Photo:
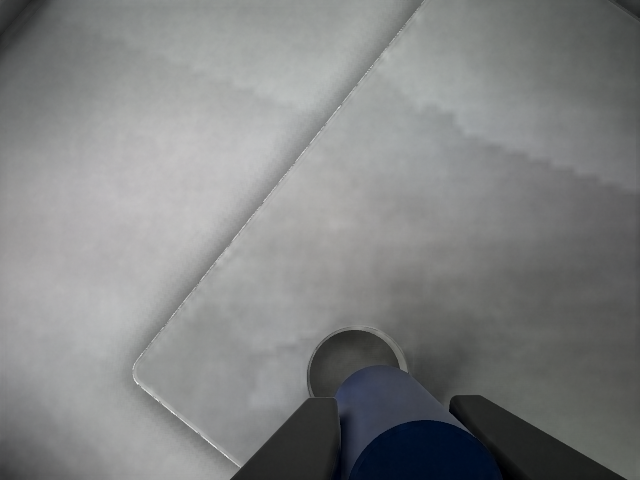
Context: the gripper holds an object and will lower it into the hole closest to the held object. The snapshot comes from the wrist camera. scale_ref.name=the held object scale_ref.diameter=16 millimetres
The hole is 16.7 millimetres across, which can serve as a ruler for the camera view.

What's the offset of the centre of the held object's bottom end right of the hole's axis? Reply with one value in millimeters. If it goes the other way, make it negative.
3.5
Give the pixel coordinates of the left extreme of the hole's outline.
(307, 377)
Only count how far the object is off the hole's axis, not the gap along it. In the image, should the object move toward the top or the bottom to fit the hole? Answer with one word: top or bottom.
top
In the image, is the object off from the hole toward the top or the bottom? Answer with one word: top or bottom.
bottom
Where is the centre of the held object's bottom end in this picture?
(380, 414)
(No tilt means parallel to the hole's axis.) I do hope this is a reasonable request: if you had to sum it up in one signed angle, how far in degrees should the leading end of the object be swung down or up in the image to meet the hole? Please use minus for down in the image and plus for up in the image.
-6°
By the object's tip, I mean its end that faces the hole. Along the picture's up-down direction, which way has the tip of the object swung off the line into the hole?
Upward
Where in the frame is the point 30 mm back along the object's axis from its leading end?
(402, 457)
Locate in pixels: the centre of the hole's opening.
(357, 377)
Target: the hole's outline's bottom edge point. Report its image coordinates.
(358, 429)
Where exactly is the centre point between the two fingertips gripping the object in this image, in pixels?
(382, 433)
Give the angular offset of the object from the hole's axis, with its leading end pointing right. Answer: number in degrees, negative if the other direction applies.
-1
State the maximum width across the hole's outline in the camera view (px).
102 px
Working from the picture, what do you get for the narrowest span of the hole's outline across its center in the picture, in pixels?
100 px
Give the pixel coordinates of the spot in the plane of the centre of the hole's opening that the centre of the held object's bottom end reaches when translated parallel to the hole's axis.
(379, 413)
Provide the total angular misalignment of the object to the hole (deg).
6 degrees
